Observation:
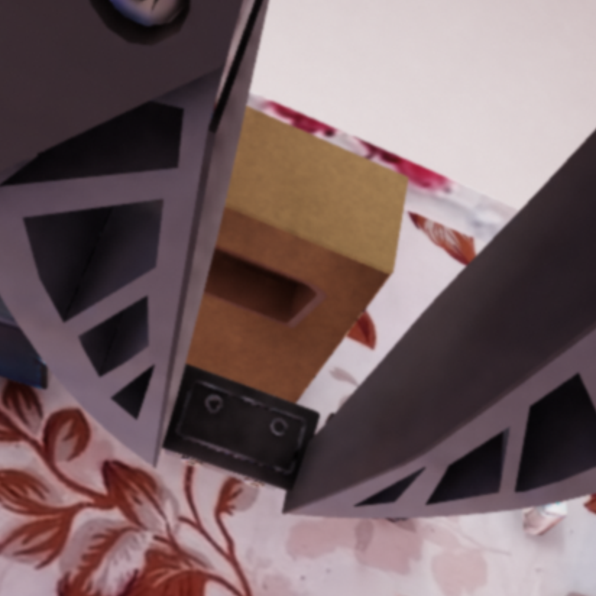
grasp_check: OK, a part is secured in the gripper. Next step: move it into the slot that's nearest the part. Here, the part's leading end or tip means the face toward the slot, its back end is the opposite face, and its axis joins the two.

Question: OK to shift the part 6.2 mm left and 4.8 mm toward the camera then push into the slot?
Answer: Not yet. Swing the part's back end 2° right and 15° toward the camera, pivoting on its leading end. Then make that move, and push it straight in.
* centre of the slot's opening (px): (242, 283)
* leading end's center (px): (247, 394)
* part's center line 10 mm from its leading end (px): (232, 445)
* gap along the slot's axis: 20.3 mm
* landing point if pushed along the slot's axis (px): (269, 309)
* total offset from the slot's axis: 7.9 mm
